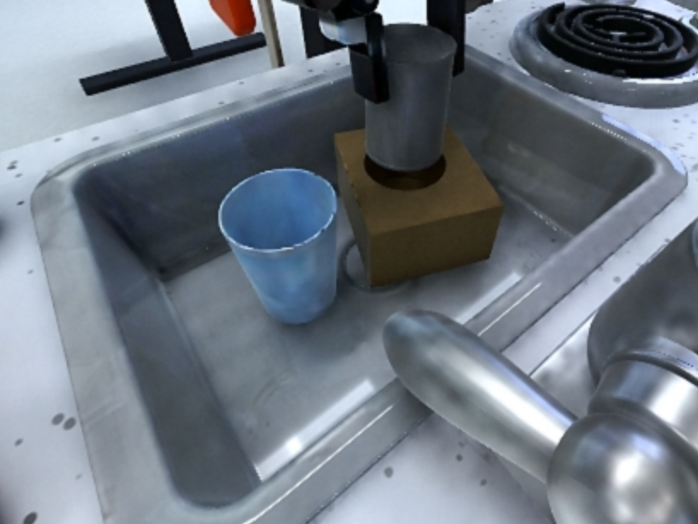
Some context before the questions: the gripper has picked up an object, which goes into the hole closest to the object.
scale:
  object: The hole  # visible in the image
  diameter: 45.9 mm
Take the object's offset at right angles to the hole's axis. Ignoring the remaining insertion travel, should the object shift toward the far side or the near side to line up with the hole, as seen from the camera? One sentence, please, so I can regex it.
It should shift toward the near side.

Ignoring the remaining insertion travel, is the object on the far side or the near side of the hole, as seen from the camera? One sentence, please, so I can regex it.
It is on the far side.

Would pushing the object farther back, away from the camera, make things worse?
Yes
